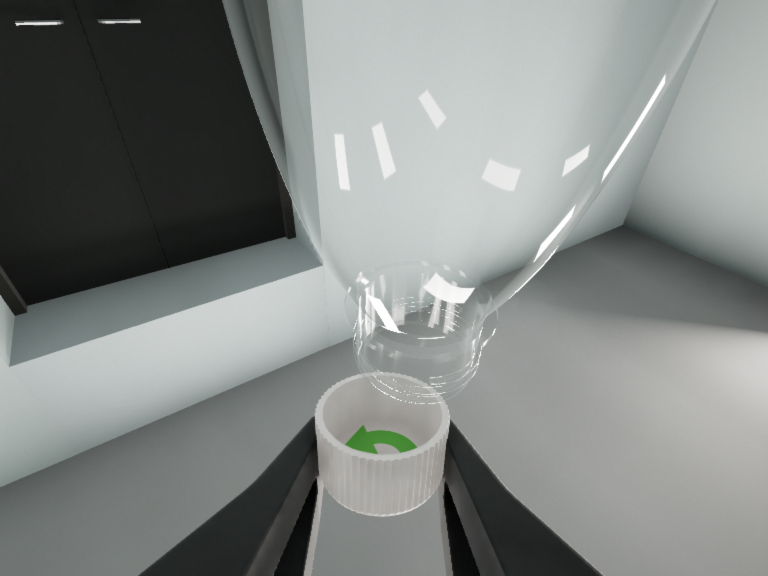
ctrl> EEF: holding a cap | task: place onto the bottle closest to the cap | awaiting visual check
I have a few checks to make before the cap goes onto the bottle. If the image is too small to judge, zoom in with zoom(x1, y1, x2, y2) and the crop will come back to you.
zoom(150, 230, 490, 570)
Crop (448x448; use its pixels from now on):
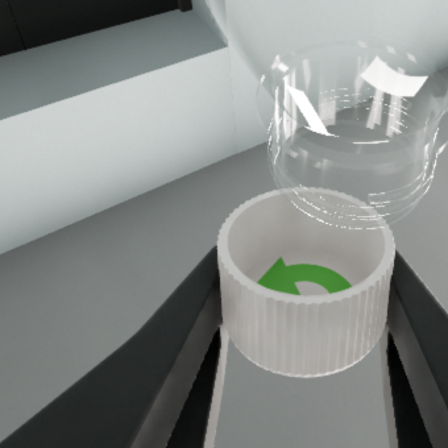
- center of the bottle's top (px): (349, 170)
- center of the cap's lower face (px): (306, 236)
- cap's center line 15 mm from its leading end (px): (304, 301)
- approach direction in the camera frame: [0.02, -0.80, -0.60]
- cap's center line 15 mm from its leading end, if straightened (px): (304, 283)
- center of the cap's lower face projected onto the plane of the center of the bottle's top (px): (307, 206)

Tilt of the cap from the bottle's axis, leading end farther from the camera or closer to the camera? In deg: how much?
farther, 15°

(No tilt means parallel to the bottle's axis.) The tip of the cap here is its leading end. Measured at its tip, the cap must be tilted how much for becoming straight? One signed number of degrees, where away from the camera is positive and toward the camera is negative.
-15°

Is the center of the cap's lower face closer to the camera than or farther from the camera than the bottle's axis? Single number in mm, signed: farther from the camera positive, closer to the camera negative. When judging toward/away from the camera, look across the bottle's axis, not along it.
-9.0

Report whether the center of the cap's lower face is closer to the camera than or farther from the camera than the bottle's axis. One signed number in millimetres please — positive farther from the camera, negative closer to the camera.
-9.0
